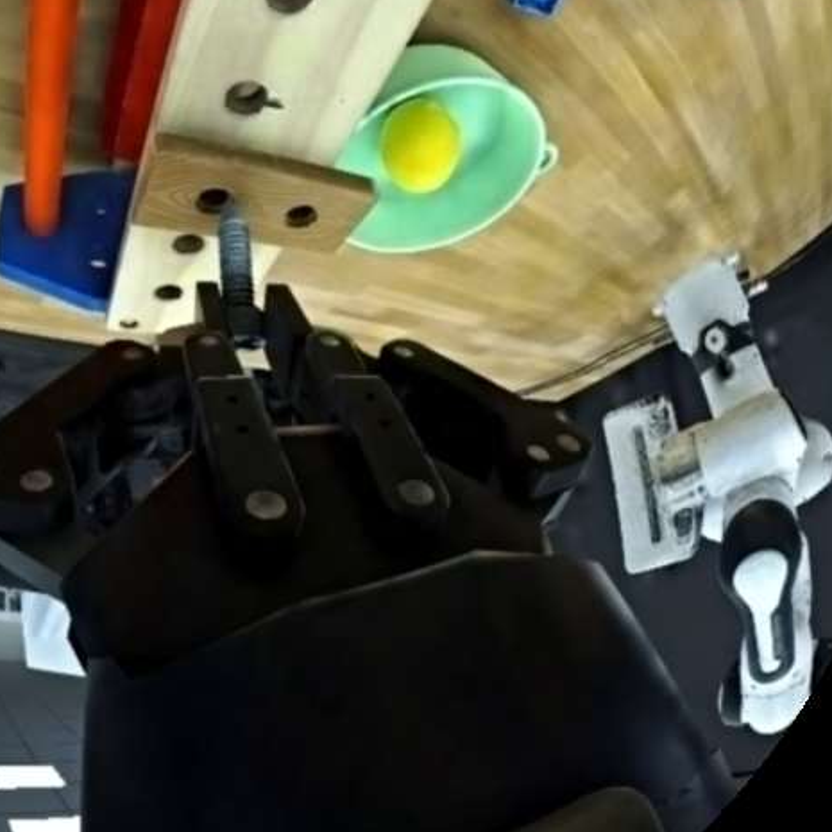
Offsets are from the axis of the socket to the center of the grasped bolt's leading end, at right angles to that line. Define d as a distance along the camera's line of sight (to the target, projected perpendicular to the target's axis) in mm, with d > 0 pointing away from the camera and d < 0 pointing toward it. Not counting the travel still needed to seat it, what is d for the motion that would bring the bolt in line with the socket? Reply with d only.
-2

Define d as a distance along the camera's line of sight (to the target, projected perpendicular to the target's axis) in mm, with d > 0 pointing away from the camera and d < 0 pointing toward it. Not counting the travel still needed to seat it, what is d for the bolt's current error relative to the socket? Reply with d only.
2

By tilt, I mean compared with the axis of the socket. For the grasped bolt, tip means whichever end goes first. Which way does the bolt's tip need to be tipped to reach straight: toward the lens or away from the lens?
Away from the lens, by 6.4°.

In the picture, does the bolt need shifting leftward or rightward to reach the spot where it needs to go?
It needs shifting leftward.

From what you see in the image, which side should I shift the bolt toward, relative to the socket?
The left

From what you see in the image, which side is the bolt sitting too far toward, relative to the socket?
The right

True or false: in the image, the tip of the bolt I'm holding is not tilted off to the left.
True

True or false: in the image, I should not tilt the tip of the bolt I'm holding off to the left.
False
